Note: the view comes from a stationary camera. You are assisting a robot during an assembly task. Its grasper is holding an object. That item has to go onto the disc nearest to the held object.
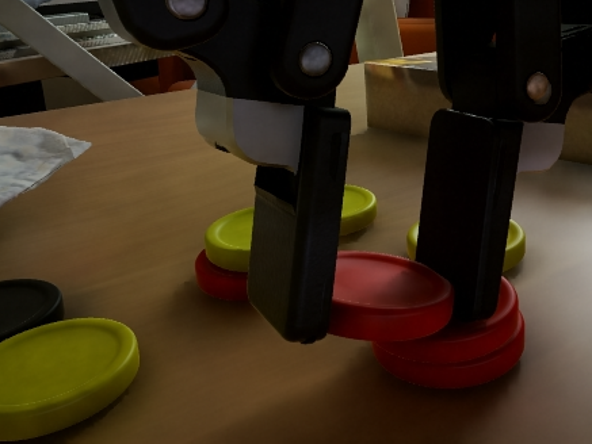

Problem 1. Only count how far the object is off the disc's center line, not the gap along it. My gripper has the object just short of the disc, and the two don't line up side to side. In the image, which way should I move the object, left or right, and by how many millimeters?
Right, 14.3 mm
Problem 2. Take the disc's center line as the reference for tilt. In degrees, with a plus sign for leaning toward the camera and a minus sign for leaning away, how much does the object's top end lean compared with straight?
-9°
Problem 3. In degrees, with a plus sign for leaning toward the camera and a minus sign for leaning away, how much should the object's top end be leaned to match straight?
+9°
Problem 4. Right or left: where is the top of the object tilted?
right
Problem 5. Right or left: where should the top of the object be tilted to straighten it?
left
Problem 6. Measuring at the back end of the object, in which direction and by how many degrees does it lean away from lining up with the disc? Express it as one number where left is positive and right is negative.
-9°
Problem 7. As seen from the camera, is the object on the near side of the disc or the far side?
near
